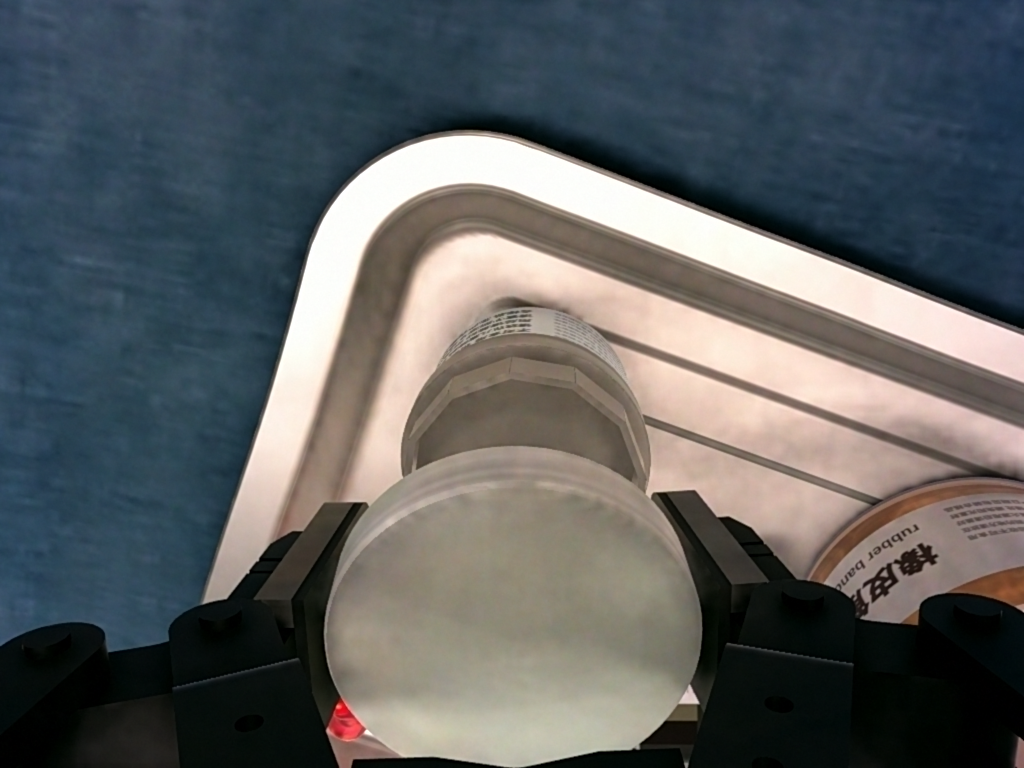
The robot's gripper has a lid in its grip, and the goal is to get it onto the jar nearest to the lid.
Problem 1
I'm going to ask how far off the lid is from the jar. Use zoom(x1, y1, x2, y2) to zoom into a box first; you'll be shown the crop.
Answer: zoom(120, 158, 730, 768)
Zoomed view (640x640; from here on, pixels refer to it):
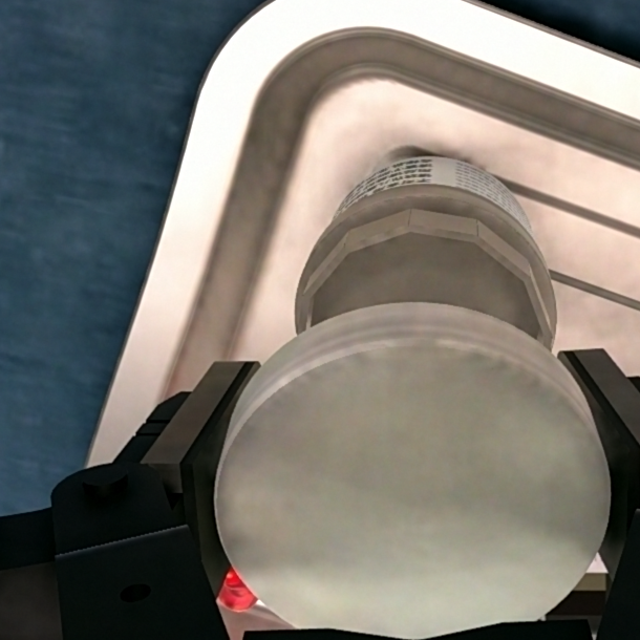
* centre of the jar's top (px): (422, 346)
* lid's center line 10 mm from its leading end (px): (413, 511)
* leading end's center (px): (411, 463)
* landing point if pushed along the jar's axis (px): (422, 347)
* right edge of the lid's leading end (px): (594, 472)
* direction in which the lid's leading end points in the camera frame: [-0.02, -0.41, 0.91]
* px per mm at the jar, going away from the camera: 5.0
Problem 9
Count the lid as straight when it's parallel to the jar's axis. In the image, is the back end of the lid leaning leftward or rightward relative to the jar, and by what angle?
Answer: Rightward, 5°
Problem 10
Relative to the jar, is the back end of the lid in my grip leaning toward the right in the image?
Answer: Yes
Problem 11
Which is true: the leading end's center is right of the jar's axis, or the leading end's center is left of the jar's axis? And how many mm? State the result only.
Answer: 0.1 mm right
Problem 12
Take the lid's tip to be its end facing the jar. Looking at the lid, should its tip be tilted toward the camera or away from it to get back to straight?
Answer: away
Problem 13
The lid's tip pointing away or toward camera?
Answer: toward
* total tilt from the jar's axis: 7 degrees
